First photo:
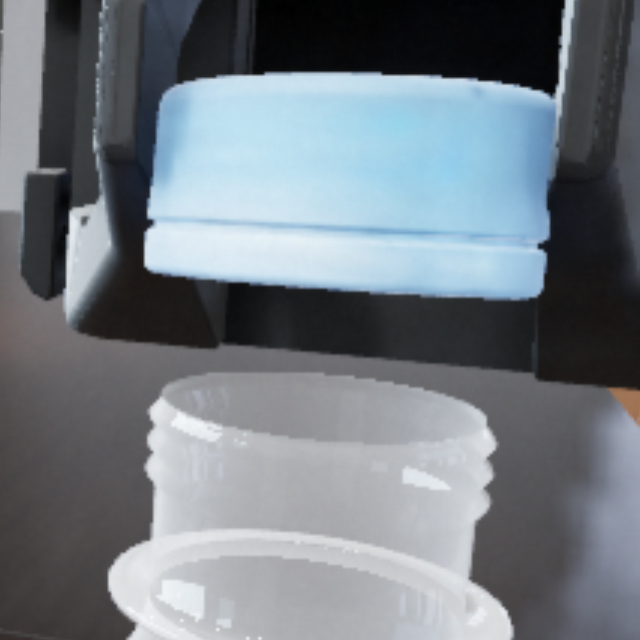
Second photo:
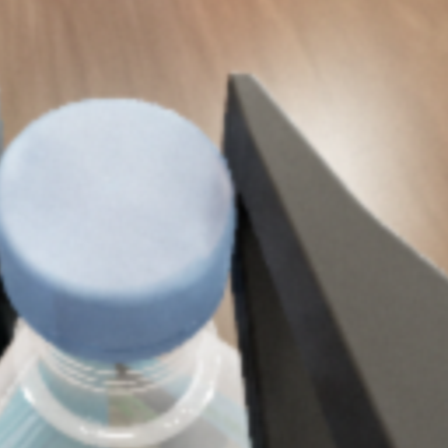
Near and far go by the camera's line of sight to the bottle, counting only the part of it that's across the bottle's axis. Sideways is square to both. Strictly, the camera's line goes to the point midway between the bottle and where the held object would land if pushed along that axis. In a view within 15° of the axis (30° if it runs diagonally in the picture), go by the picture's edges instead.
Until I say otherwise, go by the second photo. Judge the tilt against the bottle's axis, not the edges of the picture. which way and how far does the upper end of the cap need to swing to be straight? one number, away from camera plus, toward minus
+5°
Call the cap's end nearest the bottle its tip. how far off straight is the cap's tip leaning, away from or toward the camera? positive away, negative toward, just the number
+5°
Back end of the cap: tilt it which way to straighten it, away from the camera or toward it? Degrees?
Away from the camera, 5°
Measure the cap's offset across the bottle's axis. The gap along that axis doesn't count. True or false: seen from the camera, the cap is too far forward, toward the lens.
True
